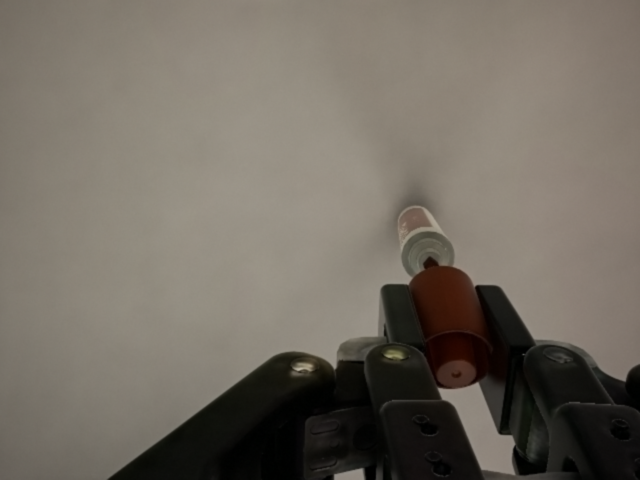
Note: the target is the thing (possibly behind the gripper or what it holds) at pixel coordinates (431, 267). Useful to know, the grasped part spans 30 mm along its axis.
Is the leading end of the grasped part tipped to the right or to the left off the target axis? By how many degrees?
left, 3 deg
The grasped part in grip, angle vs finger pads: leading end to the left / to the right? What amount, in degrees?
right, 1 deg
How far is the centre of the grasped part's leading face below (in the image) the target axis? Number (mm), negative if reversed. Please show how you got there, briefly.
Leading end at (439, 292), target at (431, 267)
Gap along the axis ≈ 26.5 mm
Pushed straight on, it lands at (432, 272)
Its miss has a component of 5.2 px toward the bottom of the picture
Scale that way ≈ 3.16 px/mm
Offset = 5.2 / 3.16 = 1.6 mm
Answer: 1.6
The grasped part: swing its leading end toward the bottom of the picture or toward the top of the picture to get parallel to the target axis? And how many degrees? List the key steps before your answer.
Leading end at (439, 292)
30 mm back along its center line: (456, 373)
If it were straight, that would be at (451, 324)
The difference has a component of 53.1 px toward the bottom of the picture
At about 4.26 px/mm, that's 53.1 / 4.26 = 12.5 mm
Its rear end leans asin(12.5 / 30) = 25° that way, so its leading end points toward the top of the picture
Answer: down, 25 deg
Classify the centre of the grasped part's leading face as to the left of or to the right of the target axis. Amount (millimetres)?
right, 0.3 mm
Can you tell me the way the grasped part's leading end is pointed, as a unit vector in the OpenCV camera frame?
[0.03, -0.55, 0.83]
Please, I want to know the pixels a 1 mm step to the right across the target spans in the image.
3.3
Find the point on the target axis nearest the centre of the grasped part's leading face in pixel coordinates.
(438, 286)
